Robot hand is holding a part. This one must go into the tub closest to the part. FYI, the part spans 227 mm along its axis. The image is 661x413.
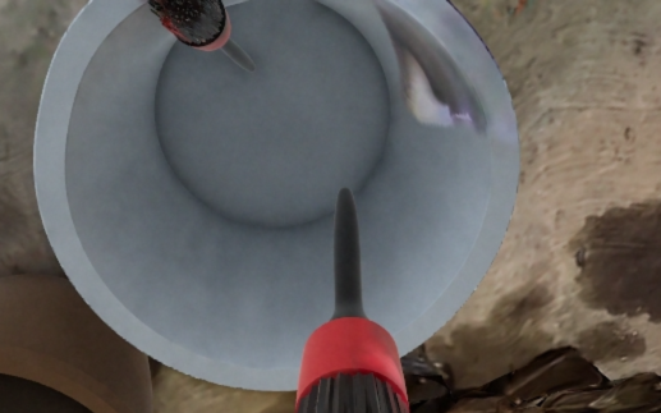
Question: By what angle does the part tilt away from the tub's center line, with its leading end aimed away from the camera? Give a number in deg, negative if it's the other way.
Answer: -1

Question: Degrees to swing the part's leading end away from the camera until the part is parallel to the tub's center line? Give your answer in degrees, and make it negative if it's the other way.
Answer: 1

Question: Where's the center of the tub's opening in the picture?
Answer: [284, 184]

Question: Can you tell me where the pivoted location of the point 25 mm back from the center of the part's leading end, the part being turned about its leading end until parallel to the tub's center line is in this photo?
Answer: [351, 209]

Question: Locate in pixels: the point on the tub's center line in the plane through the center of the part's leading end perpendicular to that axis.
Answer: [285, 197]

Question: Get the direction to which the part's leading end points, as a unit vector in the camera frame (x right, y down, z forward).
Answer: [-0.01, -0.49, 0.87]

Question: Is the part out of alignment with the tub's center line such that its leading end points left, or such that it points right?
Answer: Right

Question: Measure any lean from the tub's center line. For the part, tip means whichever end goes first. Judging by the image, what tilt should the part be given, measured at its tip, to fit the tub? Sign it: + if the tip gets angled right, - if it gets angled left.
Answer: -6°

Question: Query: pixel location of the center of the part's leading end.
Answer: [345, 191]

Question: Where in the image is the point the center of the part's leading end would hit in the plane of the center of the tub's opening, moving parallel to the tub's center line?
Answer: [341, 179]

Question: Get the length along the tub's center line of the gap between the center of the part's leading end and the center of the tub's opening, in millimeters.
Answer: 17.5

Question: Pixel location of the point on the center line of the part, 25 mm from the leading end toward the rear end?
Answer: [345, 212]

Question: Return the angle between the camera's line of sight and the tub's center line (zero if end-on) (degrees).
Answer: 19
